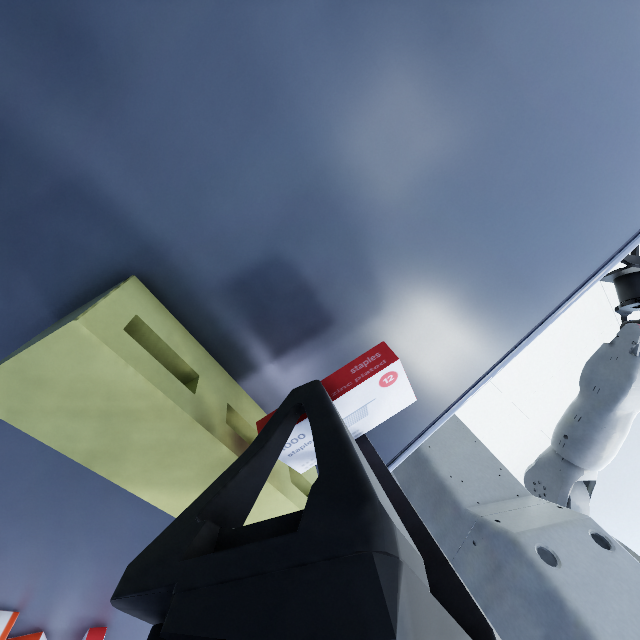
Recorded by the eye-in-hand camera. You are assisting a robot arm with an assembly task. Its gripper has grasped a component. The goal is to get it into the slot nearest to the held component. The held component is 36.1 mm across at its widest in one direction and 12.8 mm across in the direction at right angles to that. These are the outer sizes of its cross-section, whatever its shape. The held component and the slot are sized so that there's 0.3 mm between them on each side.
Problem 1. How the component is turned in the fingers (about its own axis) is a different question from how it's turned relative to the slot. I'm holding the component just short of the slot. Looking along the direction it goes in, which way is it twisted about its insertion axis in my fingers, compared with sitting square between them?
Counterclockwise
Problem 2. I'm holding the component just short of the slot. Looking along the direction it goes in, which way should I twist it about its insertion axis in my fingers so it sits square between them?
Clockwise
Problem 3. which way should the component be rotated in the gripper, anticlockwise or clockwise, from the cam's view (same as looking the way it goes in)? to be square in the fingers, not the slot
clockwise
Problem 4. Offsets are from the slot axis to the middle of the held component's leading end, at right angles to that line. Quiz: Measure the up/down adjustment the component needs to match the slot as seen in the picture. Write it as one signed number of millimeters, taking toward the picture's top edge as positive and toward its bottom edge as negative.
+13.4 mm
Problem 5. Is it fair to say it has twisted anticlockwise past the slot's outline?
Yes
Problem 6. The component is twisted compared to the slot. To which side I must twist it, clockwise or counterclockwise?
Clockwise
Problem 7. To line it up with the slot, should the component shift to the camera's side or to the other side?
the other side
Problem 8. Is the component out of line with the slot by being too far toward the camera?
Yes
